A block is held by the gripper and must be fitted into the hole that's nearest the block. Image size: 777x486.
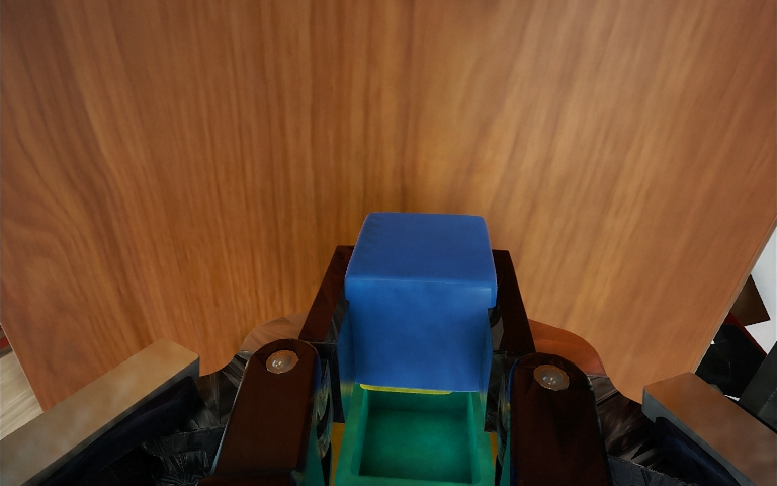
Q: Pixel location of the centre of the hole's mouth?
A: (416, 422)
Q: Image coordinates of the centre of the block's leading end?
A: (419, 344)
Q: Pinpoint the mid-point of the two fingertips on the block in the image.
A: (421, 278)
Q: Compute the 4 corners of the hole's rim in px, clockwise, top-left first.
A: (366, 374), (470, 380), (481, 484), (349, 474)
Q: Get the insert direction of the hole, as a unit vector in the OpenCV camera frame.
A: [0.02, 0.88, 0.48]
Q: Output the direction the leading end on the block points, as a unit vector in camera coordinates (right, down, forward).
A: [0.02, 0.87, 0.50]
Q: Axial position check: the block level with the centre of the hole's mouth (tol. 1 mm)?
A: no
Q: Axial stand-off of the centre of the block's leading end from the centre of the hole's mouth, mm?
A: 33.6 mm
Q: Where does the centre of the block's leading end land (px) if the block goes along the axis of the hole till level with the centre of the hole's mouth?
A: (417, 431)
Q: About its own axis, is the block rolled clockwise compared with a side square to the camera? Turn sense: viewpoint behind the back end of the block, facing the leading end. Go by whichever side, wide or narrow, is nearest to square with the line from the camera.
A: yes
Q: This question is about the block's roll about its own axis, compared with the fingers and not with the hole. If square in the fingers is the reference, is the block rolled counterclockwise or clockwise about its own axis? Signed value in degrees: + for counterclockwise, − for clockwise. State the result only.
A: -1
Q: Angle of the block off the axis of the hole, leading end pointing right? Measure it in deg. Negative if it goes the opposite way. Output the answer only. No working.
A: 0
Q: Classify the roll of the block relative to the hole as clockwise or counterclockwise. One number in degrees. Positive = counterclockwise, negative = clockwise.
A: -1
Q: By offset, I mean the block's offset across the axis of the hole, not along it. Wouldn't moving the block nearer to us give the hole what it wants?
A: No
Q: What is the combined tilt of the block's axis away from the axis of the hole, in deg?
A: 1°
